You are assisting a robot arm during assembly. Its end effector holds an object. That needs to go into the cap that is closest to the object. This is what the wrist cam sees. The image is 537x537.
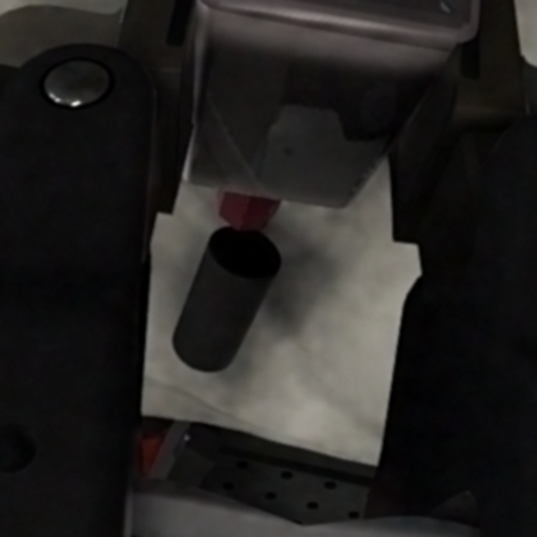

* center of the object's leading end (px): (246, 203)
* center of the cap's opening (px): (245, 251)
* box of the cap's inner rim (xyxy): [214, 228, 275, 275]
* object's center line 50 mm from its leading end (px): (296, 62)
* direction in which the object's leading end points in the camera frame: [-0.08, 0.28, 0.96]
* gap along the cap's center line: 13.0 mm
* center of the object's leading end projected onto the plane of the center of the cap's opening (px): (228, 247)
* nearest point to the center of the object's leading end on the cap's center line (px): (264, 207)
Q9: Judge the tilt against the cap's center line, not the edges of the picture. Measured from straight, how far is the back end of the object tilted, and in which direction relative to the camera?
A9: 29°, toward the camera
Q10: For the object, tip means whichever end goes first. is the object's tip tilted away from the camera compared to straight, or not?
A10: yes
